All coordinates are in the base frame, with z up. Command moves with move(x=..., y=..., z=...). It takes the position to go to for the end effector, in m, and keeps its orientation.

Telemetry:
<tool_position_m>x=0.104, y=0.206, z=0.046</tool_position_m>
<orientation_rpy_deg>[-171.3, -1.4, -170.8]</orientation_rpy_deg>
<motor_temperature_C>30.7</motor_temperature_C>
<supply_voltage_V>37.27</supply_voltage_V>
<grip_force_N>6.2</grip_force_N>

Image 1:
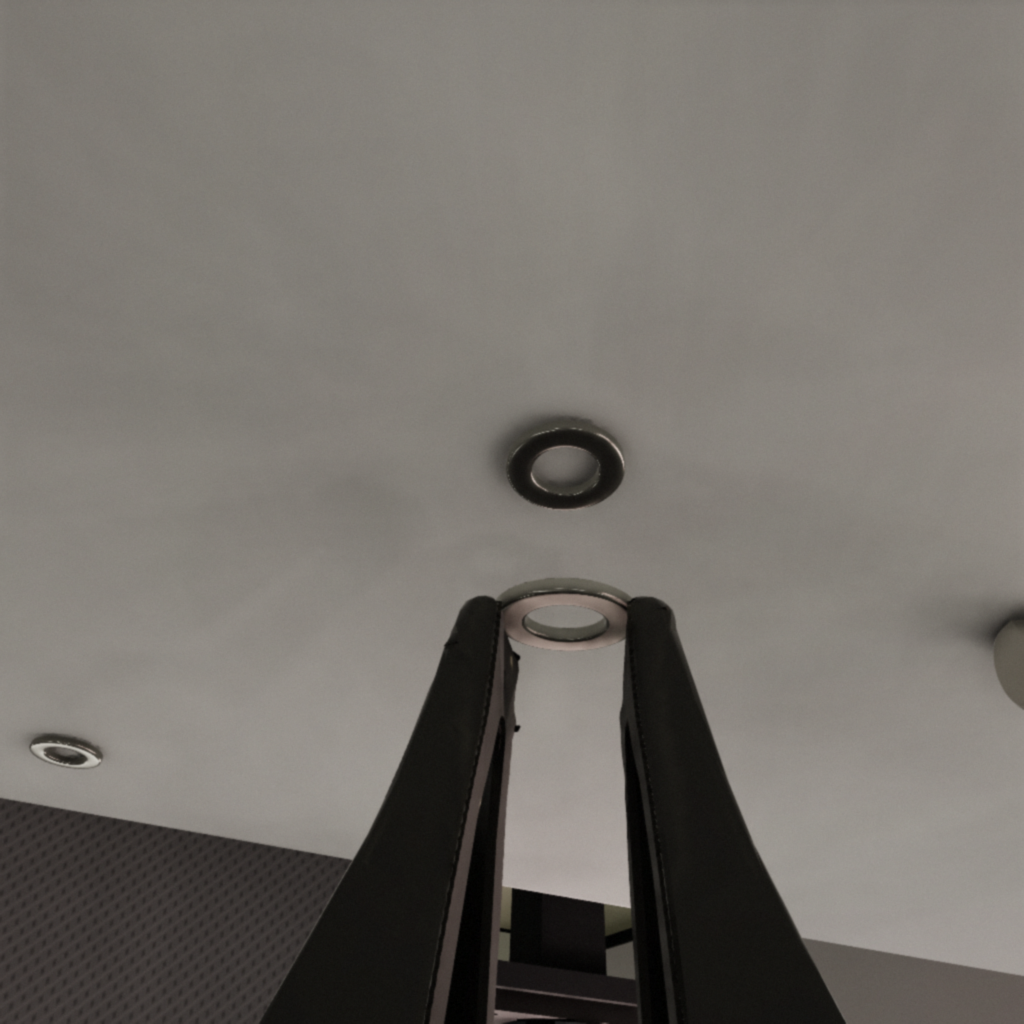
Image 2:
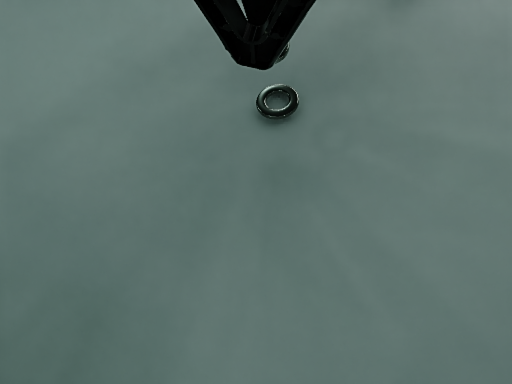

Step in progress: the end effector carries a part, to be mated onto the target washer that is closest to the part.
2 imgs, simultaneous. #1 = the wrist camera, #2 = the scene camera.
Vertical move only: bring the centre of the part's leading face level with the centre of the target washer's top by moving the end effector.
move(x=0.104, y=0.206, z=0.017)
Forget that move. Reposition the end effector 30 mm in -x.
move(x=0.074, y=0.206, z=0.046)
